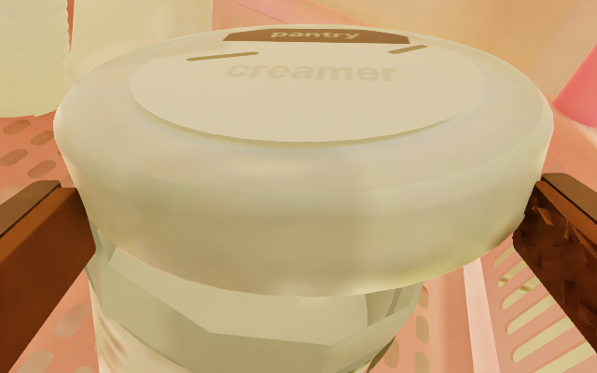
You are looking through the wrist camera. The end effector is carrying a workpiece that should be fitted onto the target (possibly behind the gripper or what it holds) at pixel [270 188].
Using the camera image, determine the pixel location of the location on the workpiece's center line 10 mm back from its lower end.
[304, 101]
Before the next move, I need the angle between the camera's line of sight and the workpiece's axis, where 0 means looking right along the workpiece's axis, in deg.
62
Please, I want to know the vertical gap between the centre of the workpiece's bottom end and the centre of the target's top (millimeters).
13.6
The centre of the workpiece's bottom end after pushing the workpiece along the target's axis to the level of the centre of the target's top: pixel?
[287, 191]
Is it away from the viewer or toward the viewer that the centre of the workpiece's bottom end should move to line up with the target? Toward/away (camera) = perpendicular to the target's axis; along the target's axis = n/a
toward
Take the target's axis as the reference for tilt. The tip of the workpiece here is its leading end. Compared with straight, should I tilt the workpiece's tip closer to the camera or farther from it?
Farther from the camera.
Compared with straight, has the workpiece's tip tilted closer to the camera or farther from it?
Closer to the camera.
